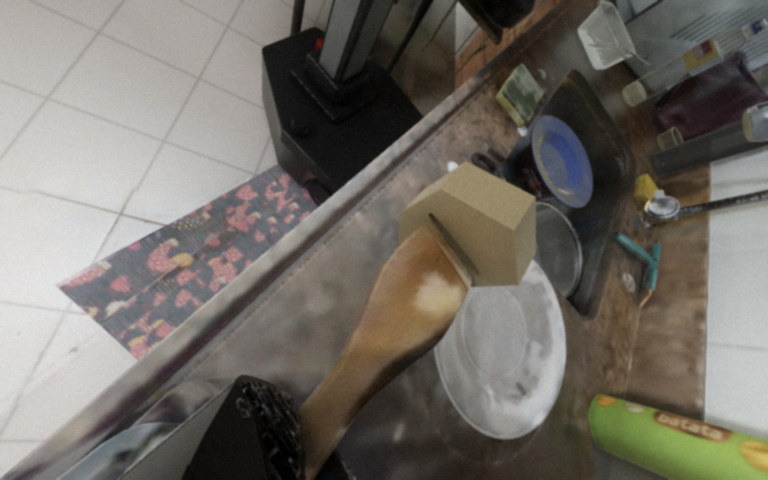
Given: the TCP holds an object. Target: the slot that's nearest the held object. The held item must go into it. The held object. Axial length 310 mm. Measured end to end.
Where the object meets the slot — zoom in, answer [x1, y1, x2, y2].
[220, 70, 630, 480]
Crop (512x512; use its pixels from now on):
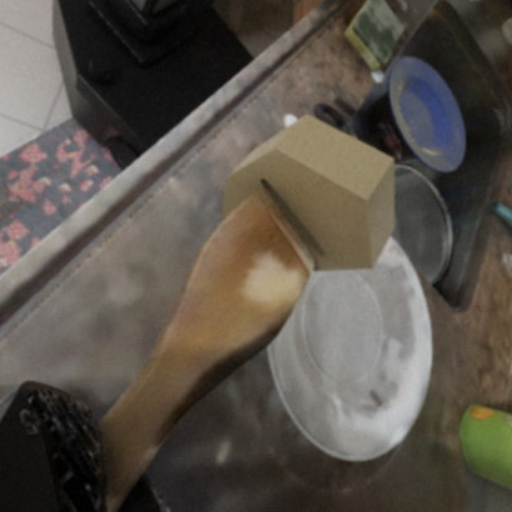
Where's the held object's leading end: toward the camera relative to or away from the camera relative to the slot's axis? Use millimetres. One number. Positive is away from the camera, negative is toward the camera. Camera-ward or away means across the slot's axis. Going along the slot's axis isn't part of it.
-2
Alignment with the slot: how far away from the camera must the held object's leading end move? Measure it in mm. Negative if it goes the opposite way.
2
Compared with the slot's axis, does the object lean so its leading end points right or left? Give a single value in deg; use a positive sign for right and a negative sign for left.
-1
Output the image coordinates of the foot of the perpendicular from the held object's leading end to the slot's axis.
[288, 226]
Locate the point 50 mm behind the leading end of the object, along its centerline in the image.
[250, 275]
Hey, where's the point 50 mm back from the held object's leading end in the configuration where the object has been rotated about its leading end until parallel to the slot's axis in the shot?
[241, 286]
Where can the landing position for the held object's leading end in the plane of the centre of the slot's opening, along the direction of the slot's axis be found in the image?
[294, 217]
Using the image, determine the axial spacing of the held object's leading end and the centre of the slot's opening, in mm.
7 mm
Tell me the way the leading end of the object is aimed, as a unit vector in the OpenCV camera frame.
[0.56, -0.48, 0.68]
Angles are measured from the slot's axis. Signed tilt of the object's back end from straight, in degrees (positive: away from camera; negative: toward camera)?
-16°
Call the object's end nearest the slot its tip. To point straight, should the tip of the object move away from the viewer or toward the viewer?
toward
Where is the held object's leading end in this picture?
[288, 224]
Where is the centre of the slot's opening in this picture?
[293, 219]
